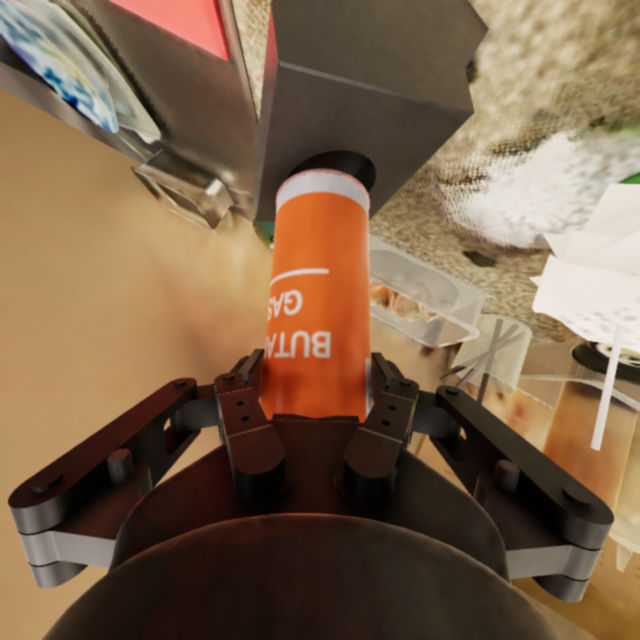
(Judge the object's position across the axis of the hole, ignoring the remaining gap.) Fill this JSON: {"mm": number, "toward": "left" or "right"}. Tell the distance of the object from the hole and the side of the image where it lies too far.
{"mm": 7.4, "toward": "left"}
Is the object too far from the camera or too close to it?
Too close to the camera, by 5.3 mm.
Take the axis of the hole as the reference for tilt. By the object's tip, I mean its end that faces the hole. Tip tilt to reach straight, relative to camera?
9° toward the camera.
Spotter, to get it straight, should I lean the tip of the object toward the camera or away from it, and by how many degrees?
Toward the camera, 9°
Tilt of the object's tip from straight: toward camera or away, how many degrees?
Away, 9°
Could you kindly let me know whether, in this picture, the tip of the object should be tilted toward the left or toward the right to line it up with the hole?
The tip should be tilted toward the left.
